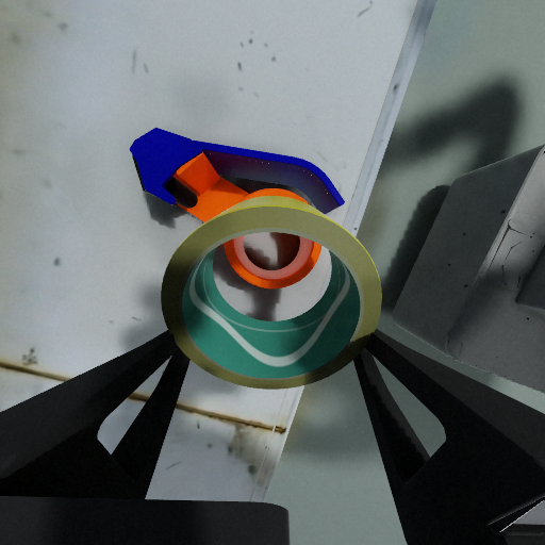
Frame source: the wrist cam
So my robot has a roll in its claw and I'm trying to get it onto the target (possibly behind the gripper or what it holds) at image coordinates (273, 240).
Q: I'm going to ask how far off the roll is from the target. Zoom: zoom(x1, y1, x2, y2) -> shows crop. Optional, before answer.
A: zoom(150, 120, 440, 410)
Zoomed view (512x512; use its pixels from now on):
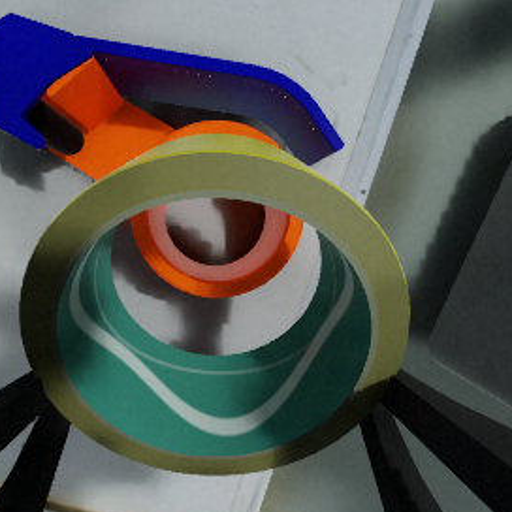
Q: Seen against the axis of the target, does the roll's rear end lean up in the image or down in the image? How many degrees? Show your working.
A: Bottom at [215, 272]
30 mm back along its center line: [214, 317]
If it were straight, that would be at [218, 286]
The difference has a component of 32.1 px down in the image
At about 3.48 px/mm, that's 32.1 / 3.48 = 9.2 mm
Its rear end leans asin(9.2 / 30) = 18° that way, so its bottom points up in the image
Answer: down, 18°
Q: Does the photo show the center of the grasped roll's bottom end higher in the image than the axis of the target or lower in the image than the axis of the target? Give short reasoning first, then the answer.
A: Bottom at [215, 272], target at [218, 211]
Gap along the axis ≈ 22.8 mm
Pushed straight on, it lands at [214, 265]
Its miss has a component of 53.2 px down in the image
Scale that way ≈ 2.36 px/mm
Offset = 53.2 / 2.36 = 22.5 mm
Answer: lower
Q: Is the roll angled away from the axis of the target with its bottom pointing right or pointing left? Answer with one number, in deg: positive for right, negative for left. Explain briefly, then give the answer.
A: Bottom at [215, 272]
30 mm back along its center line: [214, 317]
If it were straight, that would be at [218, 286]
The difference has a component of 3.5 px left
At about 3.55 px/mm, that's 3.5 / 3.55 = 1.0 mm
Its rear end leans asin(1.0 / 30) = 2° that way, so its bottom points right
Answer: 2
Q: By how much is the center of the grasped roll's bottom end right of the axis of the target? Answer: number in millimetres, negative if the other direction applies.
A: -1.6
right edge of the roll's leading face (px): [345, 273]
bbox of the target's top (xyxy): [130, 120, 304, 297]
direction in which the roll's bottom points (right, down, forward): [0.01, -0.42, 0.91]
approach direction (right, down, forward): [-0.03, -0.12, 0.99]
